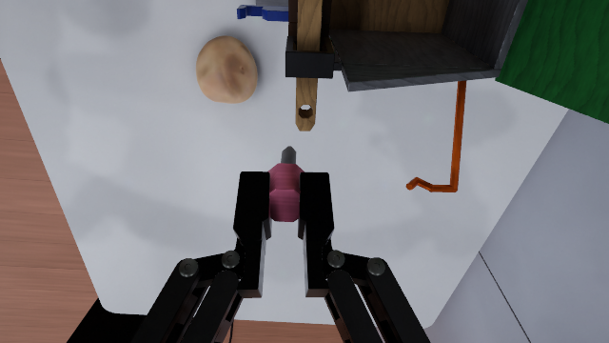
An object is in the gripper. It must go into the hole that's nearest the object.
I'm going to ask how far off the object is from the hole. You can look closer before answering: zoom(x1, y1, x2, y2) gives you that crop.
zoom(220, 40, 370, 190)
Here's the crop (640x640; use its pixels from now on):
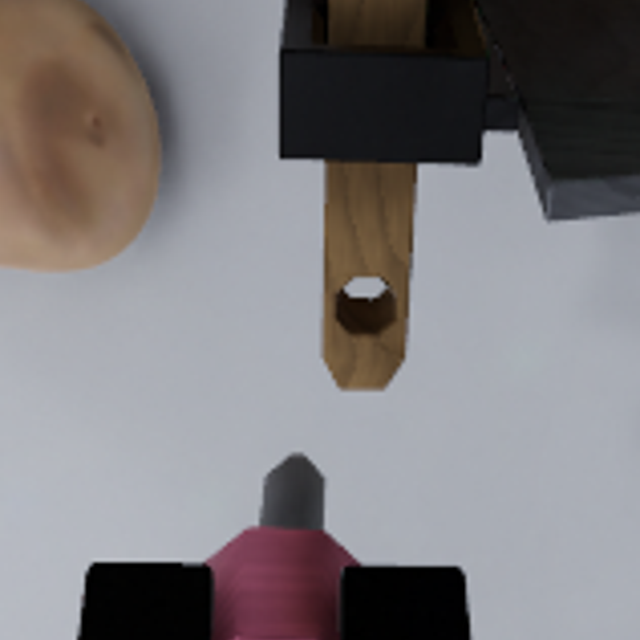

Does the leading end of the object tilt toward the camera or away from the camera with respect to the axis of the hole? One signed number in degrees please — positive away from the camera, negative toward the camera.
1

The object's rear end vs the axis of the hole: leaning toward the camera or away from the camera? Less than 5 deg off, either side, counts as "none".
none

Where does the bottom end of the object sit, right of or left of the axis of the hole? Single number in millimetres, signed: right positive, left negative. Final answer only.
-6.4

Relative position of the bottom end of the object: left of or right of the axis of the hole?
Left

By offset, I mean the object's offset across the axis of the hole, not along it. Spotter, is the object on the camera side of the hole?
Yes
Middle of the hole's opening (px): [366, 306]
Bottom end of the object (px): [297, 463]
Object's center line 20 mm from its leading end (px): [284, 604]
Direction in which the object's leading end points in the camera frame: [0.01, -0.57, 0.82]
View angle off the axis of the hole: 25 deg
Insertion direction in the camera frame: [-0.01, -0.58, 0.81]
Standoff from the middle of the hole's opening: 32.2 mm
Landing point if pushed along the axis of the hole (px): [304, 299]
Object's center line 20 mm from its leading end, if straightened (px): [291, 606]
